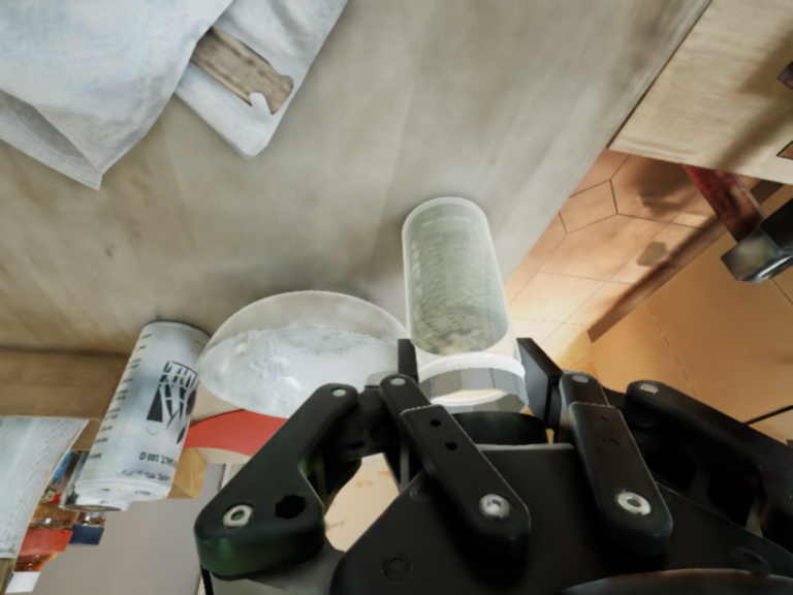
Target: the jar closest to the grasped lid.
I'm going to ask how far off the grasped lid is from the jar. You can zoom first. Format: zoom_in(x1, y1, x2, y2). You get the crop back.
zoom_in(350, 330, 540, 520)
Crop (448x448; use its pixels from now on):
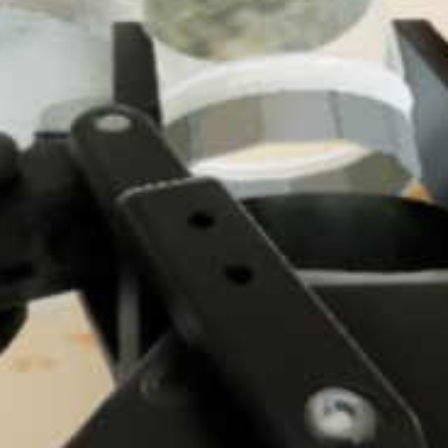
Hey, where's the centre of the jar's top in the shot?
x=283, y=191
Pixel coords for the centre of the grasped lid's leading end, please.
x=295, y=237
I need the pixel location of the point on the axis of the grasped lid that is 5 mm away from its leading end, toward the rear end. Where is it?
x=299, y=270
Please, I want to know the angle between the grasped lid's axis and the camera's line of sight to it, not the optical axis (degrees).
77
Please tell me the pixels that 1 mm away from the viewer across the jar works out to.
2.1
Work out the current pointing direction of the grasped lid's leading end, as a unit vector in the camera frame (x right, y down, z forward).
[-0.01, -0.84, 0.55]
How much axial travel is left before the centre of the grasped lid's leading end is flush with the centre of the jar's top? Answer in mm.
7.8 mm
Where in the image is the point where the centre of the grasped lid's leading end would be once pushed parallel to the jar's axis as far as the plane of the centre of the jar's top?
x=288, y=190
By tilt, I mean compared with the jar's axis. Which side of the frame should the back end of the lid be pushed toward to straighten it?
Right
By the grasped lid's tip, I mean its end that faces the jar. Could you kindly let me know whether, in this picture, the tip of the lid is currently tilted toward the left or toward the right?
The tip is tilted toward the right.
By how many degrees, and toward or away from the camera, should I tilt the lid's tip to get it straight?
3 degrees, away from the camera.
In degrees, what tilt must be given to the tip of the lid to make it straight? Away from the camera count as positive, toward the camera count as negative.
+3°
